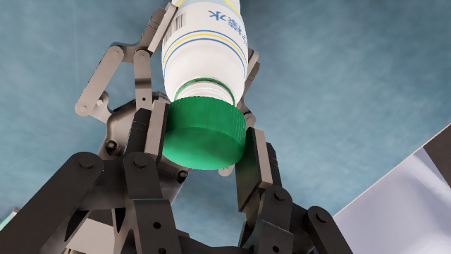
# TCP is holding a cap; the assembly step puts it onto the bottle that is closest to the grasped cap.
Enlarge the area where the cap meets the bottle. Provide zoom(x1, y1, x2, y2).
zoom(90, 0, 290, 200)
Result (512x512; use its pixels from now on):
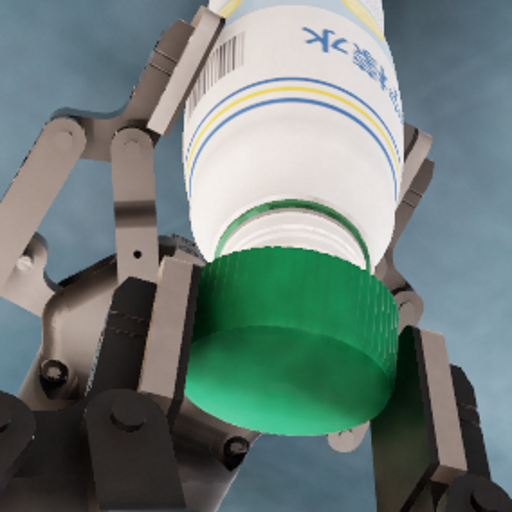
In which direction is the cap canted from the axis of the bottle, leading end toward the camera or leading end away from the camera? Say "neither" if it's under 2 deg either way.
Toward
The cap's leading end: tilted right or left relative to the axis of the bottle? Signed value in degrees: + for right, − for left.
5
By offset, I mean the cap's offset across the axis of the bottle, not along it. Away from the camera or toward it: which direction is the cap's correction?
Away from the camera.
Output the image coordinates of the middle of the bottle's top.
[291, 306]
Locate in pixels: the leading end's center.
[291, 312]
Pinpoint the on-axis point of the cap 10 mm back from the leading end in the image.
[286, 356]
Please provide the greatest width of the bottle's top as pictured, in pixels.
148
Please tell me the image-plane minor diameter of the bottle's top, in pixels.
120
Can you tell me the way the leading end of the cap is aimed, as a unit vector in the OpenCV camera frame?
[0.07, -0.83, 0.55]
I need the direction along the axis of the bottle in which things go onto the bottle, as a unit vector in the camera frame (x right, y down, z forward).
[-0.03, -0.60, 0.80]
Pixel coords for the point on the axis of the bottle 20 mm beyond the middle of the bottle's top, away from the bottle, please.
[290, 361]
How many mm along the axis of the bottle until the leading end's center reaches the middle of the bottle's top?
29.4 mm
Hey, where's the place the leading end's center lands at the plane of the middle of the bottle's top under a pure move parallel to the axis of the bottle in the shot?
[293, 232]
